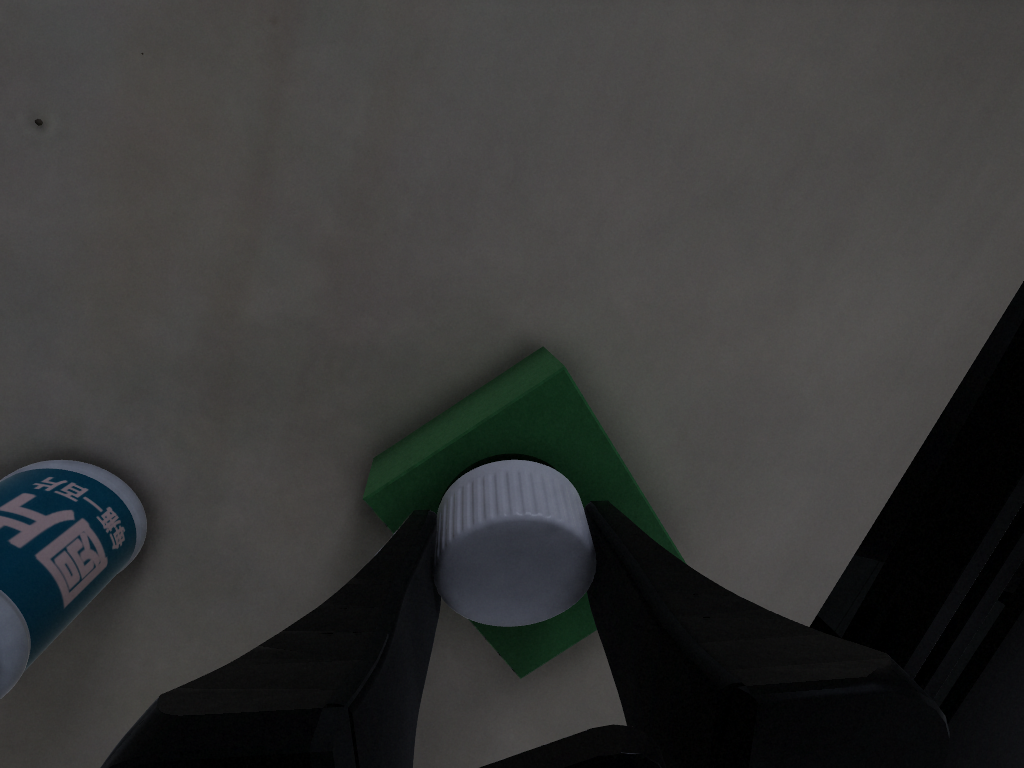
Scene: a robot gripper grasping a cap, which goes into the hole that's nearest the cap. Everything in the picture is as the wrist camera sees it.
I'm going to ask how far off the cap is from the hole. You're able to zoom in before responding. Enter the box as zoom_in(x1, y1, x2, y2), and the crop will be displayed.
zoom_in(420, 380, 700, 660)
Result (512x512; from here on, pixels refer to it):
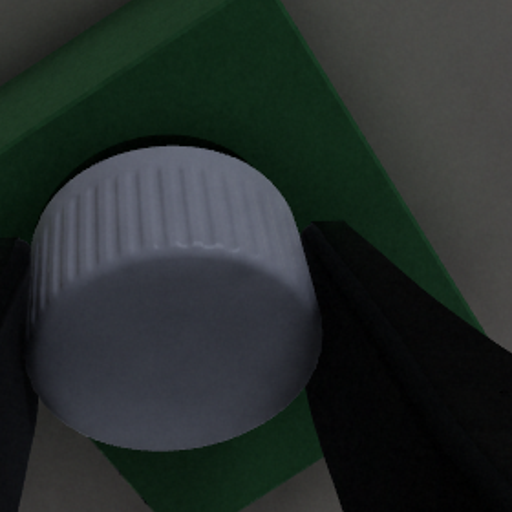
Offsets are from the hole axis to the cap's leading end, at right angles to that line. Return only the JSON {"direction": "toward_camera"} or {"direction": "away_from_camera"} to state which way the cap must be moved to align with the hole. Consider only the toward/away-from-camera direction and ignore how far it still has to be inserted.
{"direction": "away_from_camera"}
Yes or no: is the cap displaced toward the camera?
Yes
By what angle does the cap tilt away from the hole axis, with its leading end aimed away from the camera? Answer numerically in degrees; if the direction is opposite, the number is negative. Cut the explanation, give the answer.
-11
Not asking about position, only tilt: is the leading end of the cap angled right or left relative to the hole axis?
Right
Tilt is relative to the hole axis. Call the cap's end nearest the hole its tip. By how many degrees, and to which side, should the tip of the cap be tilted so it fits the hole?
7° to the left
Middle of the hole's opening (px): (159, 252)
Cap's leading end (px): (164, 249)
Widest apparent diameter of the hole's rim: 256 px
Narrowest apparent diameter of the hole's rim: 221 px
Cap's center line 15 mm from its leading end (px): (174, 339)
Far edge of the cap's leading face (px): (192, 337)
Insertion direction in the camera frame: [-0.16, -0.28, 0.95]
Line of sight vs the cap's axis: 44 degrees
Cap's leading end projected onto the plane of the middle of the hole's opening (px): (154, 213)
